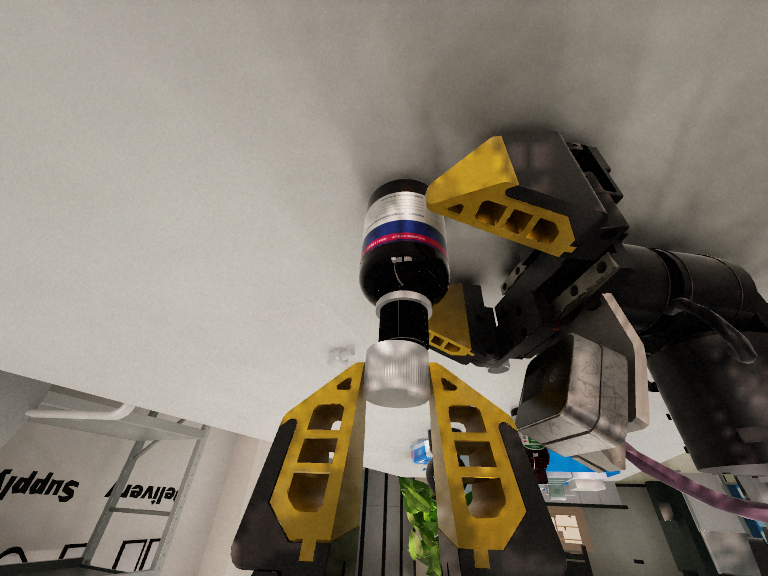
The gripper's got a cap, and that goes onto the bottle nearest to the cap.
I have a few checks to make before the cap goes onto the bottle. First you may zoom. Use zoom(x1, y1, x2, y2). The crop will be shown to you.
zoom(340, 300, 450, 410)
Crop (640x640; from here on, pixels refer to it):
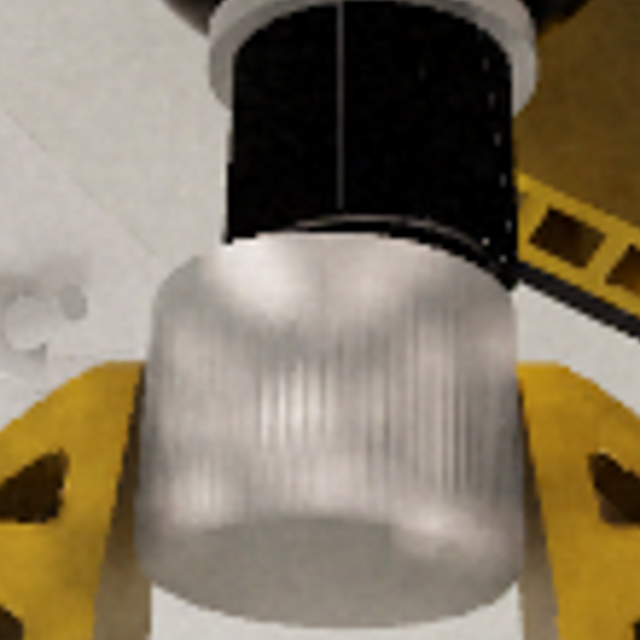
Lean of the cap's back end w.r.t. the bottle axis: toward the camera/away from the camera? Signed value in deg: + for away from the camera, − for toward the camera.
-1
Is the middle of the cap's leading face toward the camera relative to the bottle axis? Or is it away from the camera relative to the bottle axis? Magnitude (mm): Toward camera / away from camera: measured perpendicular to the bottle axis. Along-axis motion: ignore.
toward, 2 mm
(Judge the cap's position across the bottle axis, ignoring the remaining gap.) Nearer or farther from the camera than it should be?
nearer
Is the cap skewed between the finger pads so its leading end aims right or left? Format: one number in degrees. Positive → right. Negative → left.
1
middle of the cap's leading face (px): (333, 314)
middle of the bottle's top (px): (370, 274)
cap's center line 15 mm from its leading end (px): (329, 513)
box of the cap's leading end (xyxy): [153, 230, 516, 386]
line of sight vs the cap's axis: 66 deg
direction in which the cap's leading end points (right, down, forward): [0.04, -0.80, 0.60]
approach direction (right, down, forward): [0.04, -0.81, 0.58]
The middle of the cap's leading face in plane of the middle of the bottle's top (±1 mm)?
no
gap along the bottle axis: 4 mm
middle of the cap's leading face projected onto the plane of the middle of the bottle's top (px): (334, 260)
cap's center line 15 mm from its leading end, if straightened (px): (329, 514)
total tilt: 1 deg
